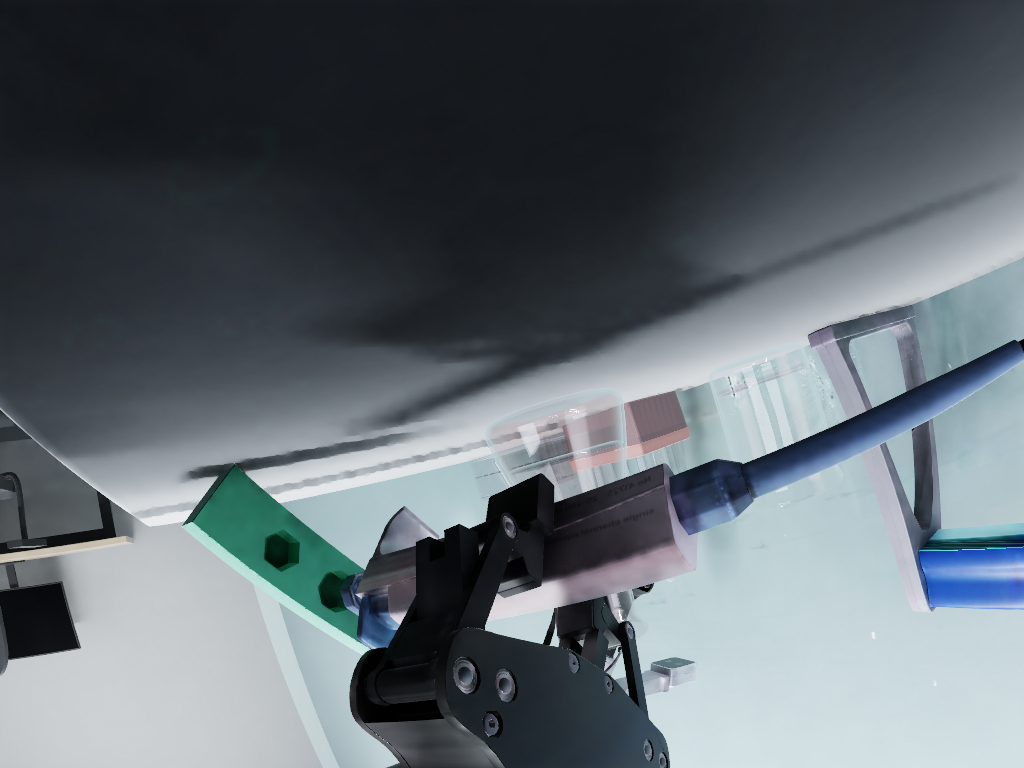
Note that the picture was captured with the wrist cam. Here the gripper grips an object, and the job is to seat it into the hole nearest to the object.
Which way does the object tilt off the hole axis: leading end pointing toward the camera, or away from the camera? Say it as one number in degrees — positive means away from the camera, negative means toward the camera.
-8
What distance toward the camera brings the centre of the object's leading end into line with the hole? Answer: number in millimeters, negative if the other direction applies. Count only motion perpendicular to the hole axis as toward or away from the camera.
-2
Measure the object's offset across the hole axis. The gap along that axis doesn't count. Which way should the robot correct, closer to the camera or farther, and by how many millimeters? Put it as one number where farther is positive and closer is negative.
+2 mm
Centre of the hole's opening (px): (338, 591)
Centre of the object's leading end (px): (357, 594)
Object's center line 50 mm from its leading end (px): (442, 577)
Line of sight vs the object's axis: 37 degrees
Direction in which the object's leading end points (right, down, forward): [-0.79, 0.40, 0.46]
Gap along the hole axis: 23 mm
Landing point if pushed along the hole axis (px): (334, 592)
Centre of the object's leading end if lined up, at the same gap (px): (361, 593)
